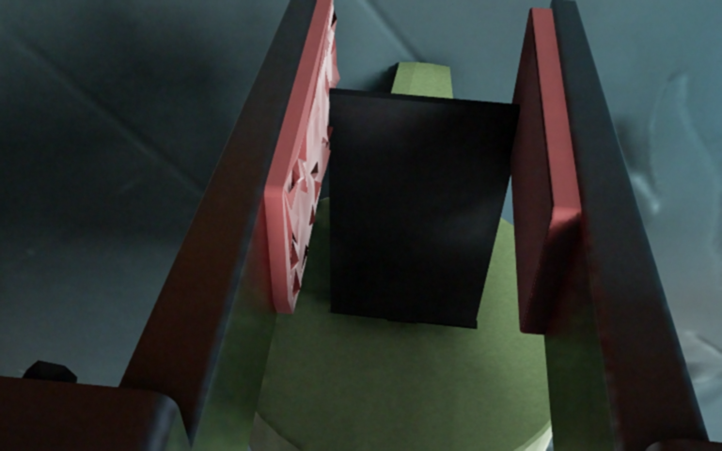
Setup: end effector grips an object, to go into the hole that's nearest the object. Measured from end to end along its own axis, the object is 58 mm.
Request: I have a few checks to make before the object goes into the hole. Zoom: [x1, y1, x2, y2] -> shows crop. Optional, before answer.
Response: [220, 60, 580, 420]
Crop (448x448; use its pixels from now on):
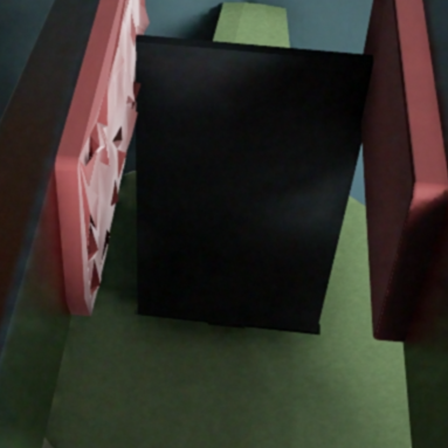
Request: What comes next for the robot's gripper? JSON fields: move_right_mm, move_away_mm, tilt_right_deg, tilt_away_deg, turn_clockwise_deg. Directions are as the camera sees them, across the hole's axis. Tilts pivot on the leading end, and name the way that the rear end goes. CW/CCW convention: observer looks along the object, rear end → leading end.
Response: {"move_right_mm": 0.0, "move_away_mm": 2.4, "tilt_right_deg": 1, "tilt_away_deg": 1, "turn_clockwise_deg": 0}
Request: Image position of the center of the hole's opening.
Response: (228, 311)
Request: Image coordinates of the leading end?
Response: (226, 322)
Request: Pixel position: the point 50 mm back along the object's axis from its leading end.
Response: (252, 89)
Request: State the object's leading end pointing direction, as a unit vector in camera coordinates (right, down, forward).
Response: [-0.02, 0.67, 0.74]
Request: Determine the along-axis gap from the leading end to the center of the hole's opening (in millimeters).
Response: 0.1 mm
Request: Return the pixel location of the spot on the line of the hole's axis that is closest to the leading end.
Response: (228, 310)
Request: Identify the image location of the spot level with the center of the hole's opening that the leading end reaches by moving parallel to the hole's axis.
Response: (226, 322)
